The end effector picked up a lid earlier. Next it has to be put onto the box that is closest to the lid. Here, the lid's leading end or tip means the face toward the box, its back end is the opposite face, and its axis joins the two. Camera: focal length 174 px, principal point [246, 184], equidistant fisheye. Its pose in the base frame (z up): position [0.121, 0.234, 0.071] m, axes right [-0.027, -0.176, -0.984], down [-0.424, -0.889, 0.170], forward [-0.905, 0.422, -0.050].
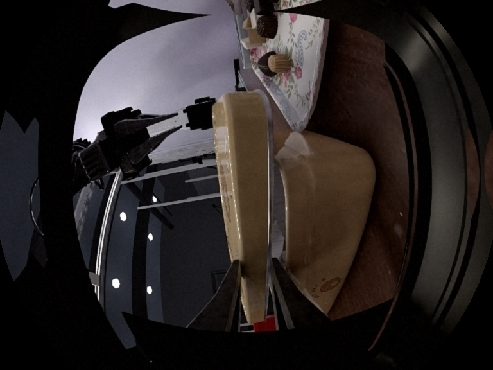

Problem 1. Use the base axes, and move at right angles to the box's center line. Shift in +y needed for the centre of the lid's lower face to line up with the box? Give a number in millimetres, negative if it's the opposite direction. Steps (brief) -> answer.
Move down in the image ≈ 27.4 mm, along [-0.15, -0.99, 0.00]
Move away from the camera ≈ 12.8 mm, along [-0.99, 0.15, 0.00]
y: 27.4 × -0.99 + 12.8 × 0.15 = -25.2 mm
Answer: -25.2

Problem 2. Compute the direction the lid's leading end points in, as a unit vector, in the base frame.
[-0.14, 0.04, -0.99]

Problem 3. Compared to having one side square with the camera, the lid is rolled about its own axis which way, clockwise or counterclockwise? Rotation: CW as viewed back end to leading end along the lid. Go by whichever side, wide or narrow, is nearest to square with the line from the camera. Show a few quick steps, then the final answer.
Across its leading end, its midline runs from [239, 97] to [250, 282]
Square to the camera, that would run from [229, 120] to [265, 316]
So it's rolled about 36° clockwise
Answer: clockwise

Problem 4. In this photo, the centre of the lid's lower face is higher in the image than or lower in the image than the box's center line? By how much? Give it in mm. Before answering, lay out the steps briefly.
Leading end at [246, 218], box at [268, 245]
Gap along the axis ≈ 15.1 mm
Pushed straight on, it lands at [264, 215]
Its miss has a component of 30.3 px up in the image
Scale that way ≈ 1.11 px/mm
Offset = 30.3 / 1.11 = 27.3 mm
Answer: 27.3 mm higher

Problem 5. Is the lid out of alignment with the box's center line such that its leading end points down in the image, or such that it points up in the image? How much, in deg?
1 deg up

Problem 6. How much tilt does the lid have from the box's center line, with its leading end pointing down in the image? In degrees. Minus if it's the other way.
-1

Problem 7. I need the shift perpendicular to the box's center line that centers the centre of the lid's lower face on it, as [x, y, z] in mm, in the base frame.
[-16.8, -25.2, 0.0]

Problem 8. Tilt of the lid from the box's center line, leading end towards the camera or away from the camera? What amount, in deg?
8 deg away
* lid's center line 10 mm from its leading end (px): [235, 220]
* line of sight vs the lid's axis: 80 deg
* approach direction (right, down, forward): [0.98, -0.17, 0.05]
